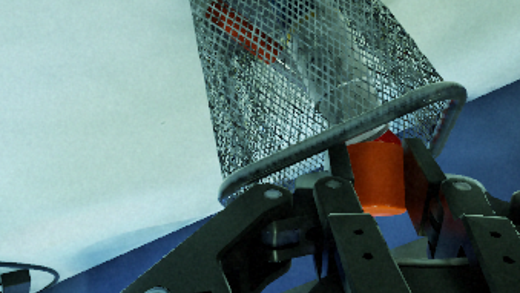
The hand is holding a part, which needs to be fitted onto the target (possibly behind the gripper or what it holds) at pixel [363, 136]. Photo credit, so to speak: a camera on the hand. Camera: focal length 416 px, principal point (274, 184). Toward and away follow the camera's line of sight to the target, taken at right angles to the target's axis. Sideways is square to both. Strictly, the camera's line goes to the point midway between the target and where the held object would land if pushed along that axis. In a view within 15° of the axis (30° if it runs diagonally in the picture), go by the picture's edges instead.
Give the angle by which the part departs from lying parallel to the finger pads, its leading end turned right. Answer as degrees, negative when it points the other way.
0

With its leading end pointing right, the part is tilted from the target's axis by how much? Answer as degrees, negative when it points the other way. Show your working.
Leading end at (369, 151)
20 mm back along its center line: (371, 199)
If it were straight, that would be at (390, 195)
The difference has a component of 19.2 px left
At about 2.57 px/mm, that's 19.2 / 2.57 = 7.5 mm
Its rear end leans asin(7.5 / 20) = 22° that way, so its leading end points right
Final answer: 22
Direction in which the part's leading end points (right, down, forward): [0.02, -0.98, 0.21]
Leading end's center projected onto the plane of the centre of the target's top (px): (363, 138)
